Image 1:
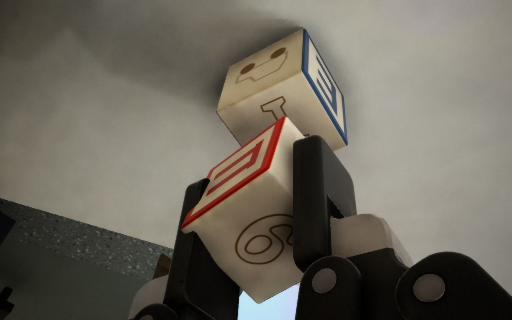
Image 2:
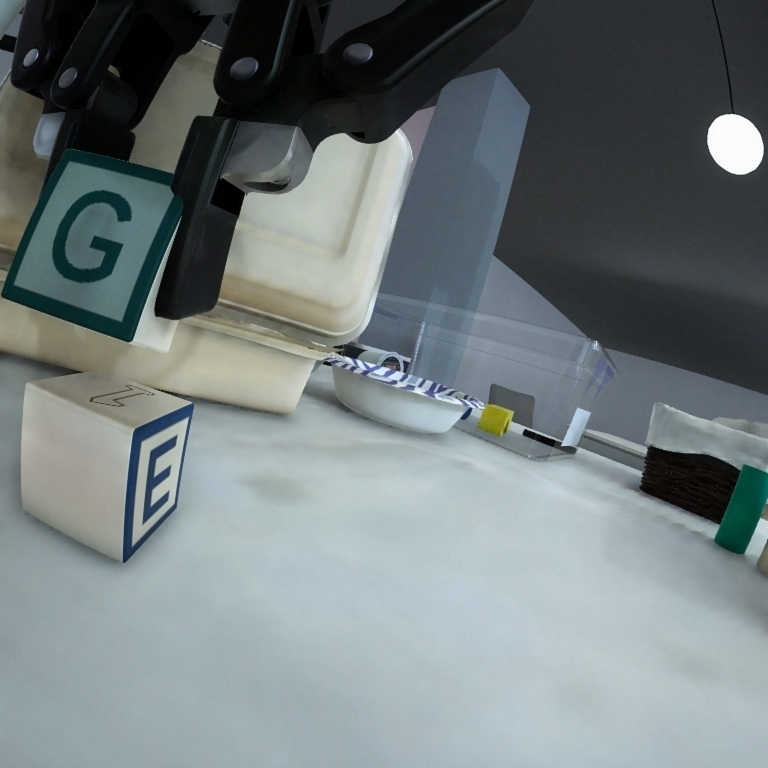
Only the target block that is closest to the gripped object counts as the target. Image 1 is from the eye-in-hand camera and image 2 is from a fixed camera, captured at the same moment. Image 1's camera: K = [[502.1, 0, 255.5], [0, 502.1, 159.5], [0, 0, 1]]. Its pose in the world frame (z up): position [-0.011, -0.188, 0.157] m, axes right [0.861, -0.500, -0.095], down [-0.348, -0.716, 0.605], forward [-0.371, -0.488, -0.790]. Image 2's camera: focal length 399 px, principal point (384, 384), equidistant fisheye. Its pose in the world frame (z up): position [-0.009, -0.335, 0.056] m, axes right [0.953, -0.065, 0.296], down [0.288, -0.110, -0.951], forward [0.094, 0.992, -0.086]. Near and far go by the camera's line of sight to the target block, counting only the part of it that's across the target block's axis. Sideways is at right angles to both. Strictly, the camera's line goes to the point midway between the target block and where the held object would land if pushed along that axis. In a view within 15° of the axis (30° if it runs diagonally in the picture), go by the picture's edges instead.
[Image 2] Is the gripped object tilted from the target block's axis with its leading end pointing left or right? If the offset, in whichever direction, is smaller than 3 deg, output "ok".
left

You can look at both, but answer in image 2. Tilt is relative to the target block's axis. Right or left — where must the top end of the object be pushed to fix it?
It must be pushed to the left.

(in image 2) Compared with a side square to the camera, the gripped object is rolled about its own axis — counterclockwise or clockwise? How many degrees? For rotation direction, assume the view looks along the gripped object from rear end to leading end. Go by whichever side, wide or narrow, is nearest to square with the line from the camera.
clockwise, 24 deg

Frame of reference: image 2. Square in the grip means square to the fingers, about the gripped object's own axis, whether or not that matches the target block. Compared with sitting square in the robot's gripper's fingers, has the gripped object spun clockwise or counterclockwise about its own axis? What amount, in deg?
counterclockwise, 13 deg

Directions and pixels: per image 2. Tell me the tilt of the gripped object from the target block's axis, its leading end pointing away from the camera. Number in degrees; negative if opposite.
-8

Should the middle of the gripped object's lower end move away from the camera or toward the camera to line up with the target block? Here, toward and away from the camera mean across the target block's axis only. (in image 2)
away

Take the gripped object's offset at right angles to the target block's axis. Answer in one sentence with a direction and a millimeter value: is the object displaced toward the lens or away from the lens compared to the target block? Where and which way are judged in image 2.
It is displaced 4 mm toward the lens.

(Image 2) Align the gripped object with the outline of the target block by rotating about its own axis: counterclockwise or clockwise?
clockwise

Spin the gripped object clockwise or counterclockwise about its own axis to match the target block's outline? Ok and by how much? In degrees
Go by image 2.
clockwise, 12 deg

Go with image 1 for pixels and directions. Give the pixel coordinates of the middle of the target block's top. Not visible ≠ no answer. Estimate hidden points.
(282, 129)

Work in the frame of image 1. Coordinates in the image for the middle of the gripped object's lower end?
(279, 179)

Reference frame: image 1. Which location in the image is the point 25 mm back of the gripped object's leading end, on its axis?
(265, 230)

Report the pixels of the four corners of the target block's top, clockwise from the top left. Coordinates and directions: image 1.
(213, 112), (303, 68), (349, 147), (264, 181)

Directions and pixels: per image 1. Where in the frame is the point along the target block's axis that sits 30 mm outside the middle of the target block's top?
(276, 195)

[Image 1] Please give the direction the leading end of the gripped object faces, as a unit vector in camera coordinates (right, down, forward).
[0.18, -0.47, 0.86]

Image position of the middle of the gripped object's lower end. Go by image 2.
(89, 329)

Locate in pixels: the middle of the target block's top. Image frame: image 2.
(114, 393)

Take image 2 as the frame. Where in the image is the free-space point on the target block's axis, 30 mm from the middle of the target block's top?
(146, 256)

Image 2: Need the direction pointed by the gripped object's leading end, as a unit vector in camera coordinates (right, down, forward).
[-0.28, 0.96, -0.08]

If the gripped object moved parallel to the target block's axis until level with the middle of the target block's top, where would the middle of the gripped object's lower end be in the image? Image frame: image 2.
(78, 391)

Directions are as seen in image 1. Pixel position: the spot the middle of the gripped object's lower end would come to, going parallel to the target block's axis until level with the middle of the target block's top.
(281, 153)

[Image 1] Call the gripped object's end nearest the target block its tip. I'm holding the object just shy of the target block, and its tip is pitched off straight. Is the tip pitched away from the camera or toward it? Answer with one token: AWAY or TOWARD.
AWAY
